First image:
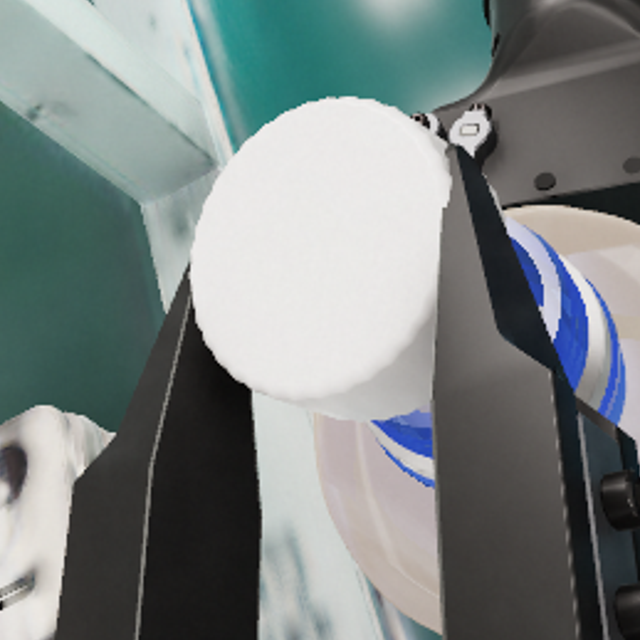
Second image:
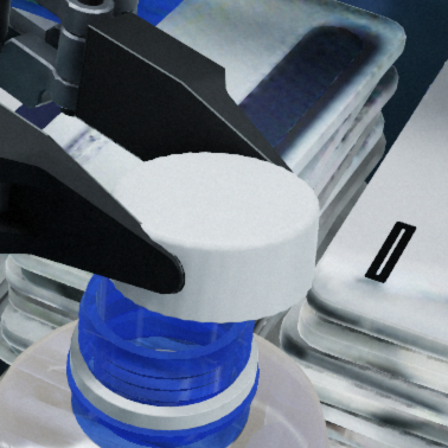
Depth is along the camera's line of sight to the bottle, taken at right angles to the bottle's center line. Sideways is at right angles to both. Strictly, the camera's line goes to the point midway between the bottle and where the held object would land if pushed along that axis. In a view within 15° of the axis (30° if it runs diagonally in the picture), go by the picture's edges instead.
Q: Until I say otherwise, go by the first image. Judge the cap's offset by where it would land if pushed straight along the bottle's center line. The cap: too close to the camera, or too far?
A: Too far

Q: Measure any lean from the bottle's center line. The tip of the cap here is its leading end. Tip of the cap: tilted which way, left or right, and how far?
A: 12° to the right

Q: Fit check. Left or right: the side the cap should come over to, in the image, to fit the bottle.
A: Right

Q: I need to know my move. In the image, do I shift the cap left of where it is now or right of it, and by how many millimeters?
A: Right of it, 3.0 mm

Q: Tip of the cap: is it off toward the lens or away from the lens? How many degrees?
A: Away from the lens, 3°
